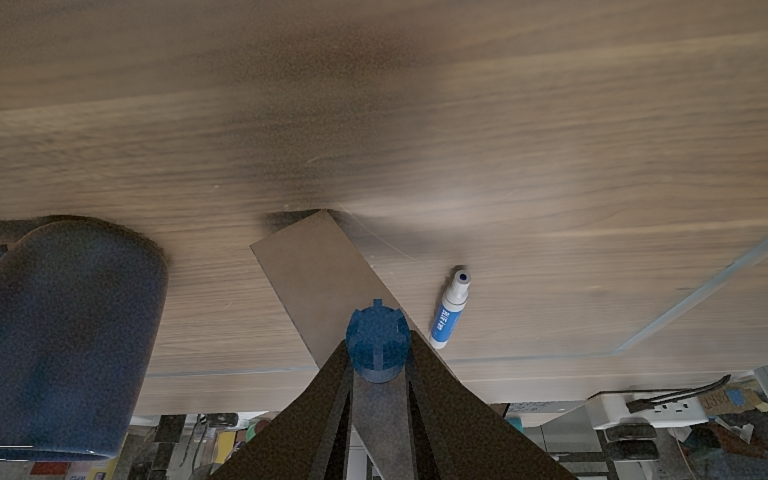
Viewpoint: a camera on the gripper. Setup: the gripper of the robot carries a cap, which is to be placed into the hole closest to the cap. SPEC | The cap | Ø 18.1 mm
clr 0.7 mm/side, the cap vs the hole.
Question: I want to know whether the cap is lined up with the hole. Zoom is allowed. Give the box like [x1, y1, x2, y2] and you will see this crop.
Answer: [300, 260, 470, 430]
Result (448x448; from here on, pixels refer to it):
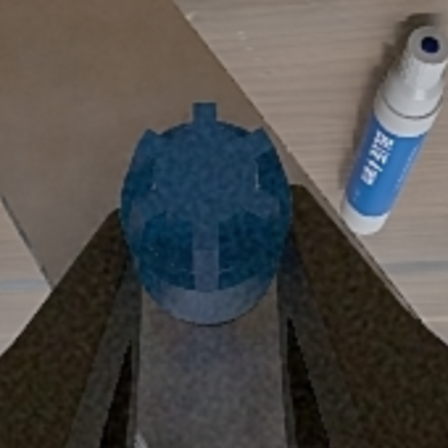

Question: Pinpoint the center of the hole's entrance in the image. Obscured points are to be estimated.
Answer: [208, 257]

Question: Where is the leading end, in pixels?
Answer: [207, 247]

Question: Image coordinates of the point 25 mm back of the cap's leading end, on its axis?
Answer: [205, 184]

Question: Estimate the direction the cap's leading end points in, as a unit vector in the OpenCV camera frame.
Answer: [-0.01, 0.53, 0.85]

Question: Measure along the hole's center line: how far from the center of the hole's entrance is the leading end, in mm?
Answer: 24 mm

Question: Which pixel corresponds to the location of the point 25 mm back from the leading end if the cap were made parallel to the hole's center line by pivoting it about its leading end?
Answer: [207, 171]

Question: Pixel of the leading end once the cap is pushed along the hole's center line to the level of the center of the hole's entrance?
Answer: [207, 300]

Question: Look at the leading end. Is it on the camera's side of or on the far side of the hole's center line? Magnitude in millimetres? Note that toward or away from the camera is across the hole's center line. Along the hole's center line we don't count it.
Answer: Camera's side, 6 mm

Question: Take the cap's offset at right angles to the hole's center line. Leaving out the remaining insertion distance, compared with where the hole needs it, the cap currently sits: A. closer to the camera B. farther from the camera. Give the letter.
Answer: A

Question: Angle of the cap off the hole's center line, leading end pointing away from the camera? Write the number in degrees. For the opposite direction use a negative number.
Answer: +3

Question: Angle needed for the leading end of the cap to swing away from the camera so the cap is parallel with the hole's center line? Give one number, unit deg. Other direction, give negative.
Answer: -3

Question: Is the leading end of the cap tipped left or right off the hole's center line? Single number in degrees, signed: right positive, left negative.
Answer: 0
